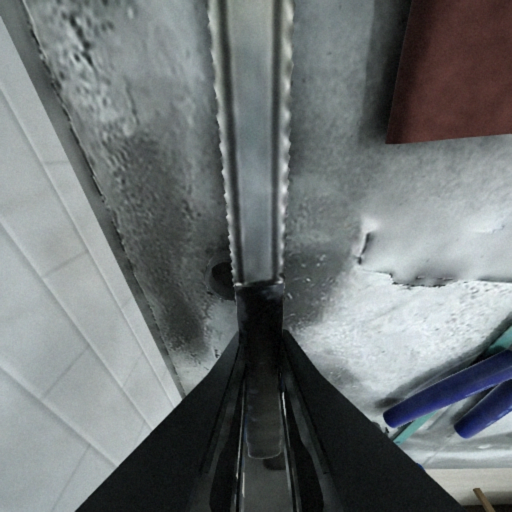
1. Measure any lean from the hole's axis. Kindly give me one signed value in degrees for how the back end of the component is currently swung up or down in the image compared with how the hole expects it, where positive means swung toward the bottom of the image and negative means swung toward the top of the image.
-4°
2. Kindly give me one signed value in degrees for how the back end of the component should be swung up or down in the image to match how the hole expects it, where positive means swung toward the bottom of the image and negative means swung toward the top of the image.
+4°
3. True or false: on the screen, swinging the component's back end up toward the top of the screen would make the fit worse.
True
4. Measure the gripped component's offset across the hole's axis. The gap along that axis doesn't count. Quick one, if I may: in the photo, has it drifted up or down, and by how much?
Down, 3.1 mm
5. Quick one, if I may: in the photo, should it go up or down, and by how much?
Up, 3.1 mm
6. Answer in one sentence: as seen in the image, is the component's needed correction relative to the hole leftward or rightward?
Its needed correction is rightward.
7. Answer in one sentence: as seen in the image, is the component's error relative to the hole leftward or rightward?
Its error is leftward.
